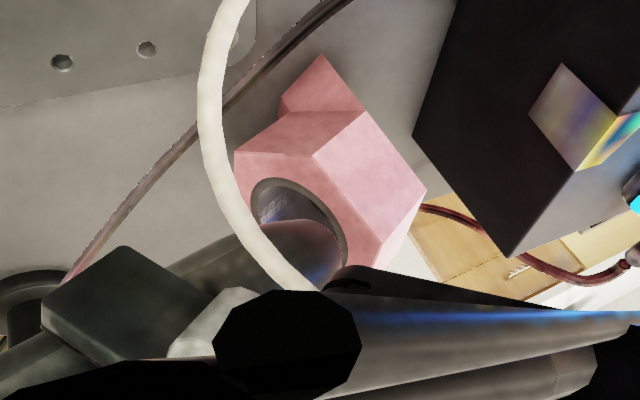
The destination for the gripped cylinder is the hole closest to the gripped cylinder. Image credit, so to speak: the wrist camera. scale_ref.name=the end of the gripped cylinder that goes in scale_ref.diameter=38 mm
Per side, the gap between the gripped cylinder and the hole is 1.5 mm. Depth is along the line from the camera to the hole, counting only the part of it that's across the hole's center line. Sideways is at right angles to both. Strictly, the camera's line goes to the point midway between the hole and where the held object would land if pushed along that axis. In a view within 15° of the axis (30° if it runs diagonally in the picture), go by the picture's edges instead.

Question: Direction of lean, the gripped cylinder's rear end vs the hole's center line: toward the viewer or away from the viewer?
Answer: Toward
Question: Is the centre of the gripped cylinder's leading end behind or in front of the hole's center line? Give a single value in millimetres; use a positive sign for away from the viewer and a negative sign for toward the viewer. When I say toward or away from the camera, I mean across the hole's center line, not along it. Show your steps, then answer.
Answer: Leading end at (313, 250), hole at (296, 229)
Gap along the axis ≈ 13.8 mm
Pushed straight in, it lands at (334, 228)
Its miss has a component of 27.1 px toward the viewer
Scale that way ≈ 1.52 px/mm
Offset = 27.1 / 1.52 = 17.8 mm
Final answer: -17.8
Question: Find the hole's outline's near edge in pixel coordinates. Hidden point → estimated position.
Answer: (318, 206)
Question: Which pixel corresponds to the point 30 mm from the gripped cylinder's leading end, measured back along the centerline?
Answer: (262, 288)
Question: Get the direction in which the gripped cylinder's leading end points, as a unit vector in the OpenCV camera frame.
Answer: [0.51, -0.30, 0.81]
